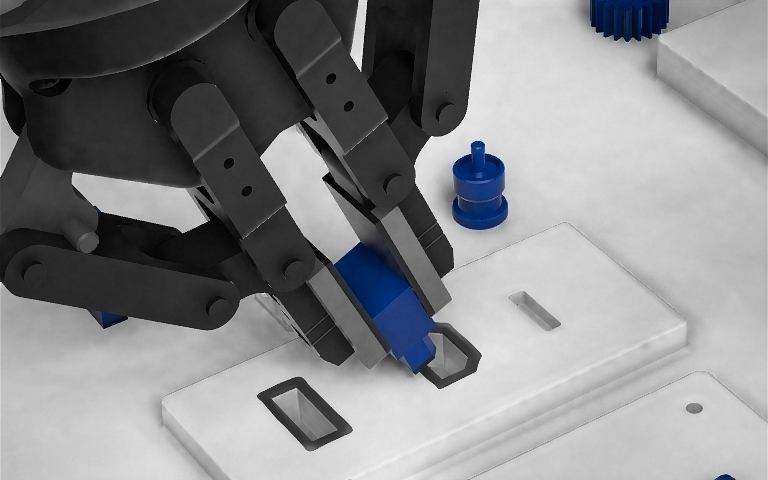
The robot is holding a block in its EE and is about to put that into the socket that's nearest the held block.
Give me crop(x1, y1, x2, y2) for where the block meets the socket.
crop(270, 200, 490, 420)
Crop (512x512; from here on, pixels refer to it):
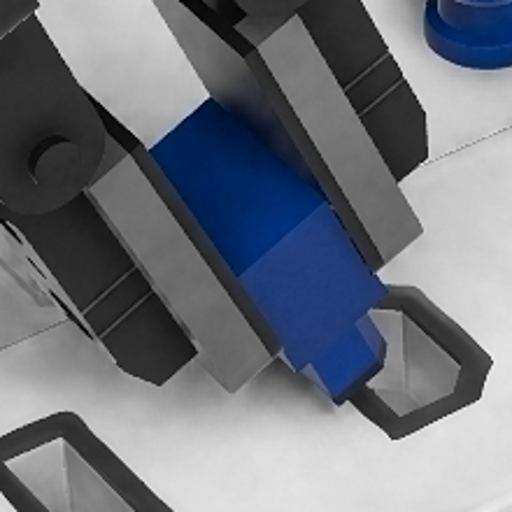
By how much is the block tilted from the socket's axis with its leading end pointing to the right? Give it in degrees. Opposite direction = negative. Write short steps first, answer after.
Leading end at (323, 339)
20 mm back along its center line: (247, 223)
If it were straight, that would be at (314, 181)
The difference has a component of 68.9 px to the left
At about 10.21 px/mm, that's 68.9 / 10.21 = 6.7 mm
Its upper end leans asin(6.7 / 20) = 20° that way, so its leading end points to the right
Answer: 20
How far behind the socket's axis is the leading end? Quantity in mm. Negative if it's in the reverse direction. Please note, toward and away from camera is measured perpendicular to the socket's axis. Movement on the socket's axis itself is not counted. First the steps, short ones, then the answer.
Leading end at (323, 339), socket at (391, 351)
Gap along the axis ≈ 5.2 mm
Pushed straight in, it lands at (325, 379)
Its miss has a component of 24.1 px toward the viewer
Scale that way ≈ 6.32 px/mm
Offset = 24.1 / 6.32 = 3.8 mm
Answer: -3.8
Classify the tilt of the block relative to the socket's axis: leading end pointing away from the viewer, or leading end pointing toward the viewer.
away
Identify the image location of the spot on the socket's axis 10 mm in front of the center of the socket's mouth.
(387, 274)
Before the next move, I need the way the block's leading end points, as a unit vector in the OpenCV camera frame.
[0.38, 0.59, 0.71]
